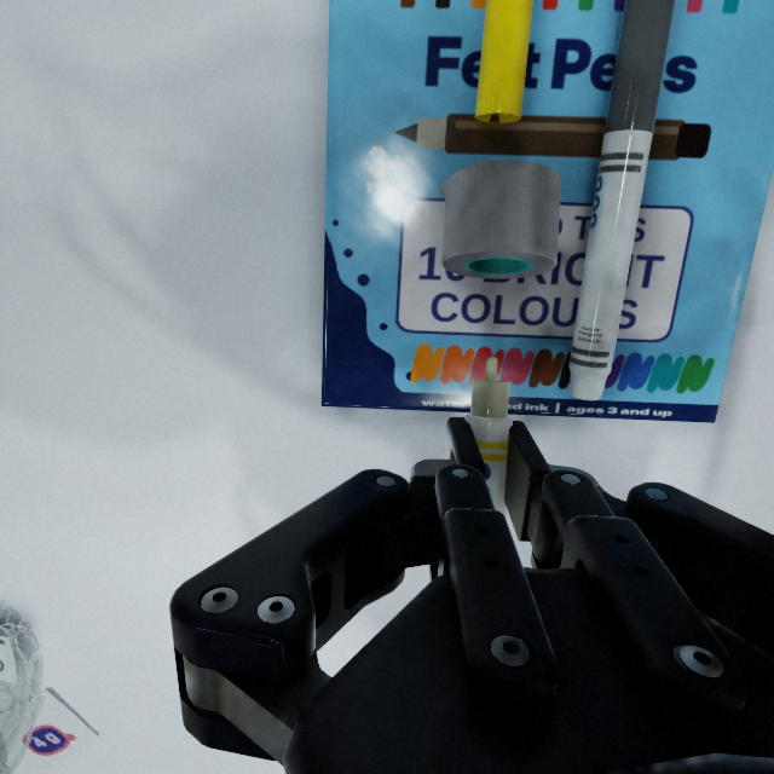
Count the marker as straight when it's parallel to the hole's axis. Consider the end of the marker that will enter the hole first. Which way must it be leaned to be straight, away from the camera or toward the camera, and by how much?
Away from the camera, 4°
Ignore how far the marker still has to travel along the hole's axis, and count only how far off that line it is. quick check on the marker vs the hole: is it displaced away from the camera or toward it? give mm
away from the camera, 3 mm
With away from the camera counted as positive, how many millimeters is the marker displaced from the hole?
3 mm
